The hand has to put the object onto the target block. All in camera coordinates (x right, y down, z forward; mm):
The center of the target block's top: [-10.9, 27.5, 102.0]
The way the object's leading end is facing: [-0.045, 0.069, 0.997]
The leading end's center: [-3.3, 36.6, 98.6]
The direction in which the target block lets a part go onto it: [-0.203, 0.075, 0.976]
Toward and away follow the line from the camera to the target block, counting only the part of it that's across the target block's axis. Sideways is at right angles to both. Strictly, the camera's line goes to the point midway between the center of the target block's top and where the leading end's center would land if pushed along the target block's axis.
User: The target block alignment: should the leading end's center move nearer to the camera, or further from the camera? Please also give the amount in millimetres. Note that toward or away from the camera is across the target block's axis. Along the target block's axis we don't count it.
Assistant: 11.5 mm nearer
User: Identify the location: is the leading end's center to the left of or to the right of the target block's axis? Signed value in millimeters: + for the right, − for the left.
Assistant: 1.4
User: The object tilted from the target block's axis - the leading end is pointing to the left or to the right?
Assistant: Right
